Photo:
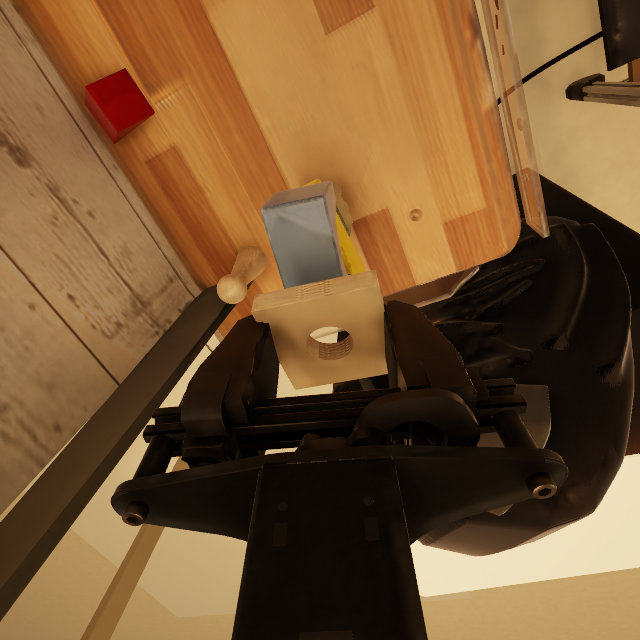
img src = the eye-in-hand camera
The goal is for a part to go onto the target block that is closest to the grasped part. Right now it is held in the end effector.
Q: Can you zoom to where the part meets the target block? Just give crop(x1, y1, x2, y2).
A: crop(170, 100, 520, 450)
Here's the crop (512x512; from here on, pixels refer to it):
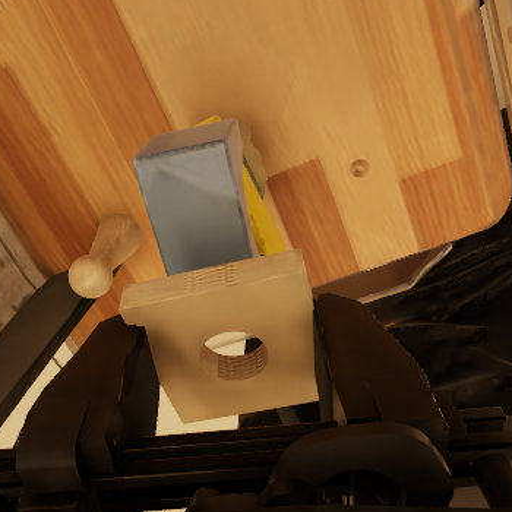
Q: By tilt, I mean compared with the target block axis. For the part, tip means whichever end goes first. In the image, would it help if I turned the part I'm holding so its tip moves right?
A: Yes
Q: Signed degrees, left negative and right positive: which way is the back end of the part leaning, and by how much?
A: +9°
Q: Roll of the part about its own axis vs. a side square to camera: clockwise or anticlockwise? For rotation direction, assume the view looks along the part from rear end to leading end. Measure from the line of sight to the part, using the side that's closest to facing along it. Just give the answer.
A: anticlockwise
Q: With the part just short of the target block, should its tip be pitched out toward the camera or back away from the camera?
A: Back away from the camera
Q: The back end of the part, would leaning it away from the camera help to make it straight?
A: No
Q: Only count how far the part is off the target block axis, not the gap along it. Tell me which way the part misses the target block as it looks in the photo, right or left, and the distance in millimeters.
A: Right, 15.5 millimeters
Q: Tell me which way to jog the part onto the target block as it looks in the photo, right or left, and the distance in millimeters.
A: Left, 15.5 millimeters
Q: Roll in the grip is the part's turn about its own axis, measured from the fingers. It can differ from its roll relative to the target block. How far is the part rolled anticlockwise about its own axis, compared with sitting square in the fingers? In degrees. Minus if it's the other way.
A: 10
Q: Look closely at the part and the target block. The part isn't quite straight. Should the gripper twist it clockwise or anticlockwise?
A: clockwise
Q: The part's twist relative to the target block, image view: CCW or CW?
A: CCW
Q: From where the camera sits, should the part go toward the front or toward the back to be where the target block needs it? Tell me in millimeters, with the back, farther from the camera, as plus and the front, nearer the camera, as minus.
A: -2.2 mm
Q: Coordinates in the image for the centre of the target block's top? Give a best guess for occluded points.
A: (202, 244)
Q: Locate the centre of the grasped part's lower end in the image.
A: (234, 331)
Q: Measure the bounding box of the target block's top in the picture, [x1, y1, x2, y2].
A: [128, 138, 267, 331]
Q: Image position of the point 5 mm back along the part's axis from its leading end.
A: (235, 344)
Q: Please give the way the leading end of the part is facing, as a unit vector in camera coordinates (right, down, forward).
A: [0.00, -0.66, 0.75]
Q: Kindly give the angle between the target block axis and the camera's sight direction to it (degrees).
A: 26°
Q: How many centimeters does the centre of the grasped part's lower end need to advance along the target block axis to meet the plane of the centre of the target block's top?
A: 3.93 cm
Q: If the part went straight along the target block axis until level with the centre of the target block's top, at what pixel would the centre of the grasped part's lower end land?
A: (248, 264)
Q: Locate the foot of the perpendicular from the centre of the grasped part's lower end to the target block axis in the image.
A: (178, 307)
